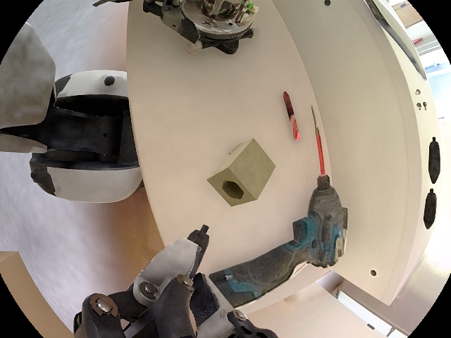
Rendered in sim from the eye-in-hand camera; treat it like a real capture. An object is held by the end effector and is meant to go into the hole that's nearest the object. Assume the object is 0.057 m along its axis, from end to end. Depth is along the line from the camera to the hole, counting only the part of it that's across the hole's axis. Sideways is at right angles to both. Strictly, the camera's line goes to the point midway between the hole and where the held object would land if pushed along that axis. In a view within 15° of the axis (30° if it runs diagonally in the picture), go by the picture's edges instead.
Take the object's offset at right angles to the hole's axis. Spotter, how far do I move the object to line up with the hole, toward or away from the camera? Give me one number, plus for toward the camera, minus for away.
+10.6 mm
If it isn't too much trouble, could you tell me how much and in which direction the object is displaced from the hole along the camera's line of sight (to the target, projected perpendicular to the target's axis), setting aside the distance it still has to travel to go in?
10.6 mm away from the camera
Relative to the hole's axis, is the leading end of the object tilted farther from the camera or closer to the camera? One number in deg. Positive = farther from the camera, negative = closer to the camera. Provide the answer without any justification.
-1
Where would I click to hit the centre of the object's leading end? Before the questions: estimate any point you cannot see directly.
(206, 226)
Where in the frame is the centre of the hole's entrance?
(232, 190)
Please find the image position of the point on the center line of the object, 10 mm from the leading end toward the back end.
(200, 237)
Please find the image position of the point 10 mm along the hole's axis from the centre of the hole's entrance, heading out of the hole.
(226, 198)
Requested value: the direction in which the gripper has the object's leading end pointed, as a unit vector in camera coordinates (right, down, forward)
[0.38, -0.68, 0.62]
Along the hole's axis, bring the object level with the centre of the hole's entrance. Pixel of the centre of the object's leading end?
(229, 196)
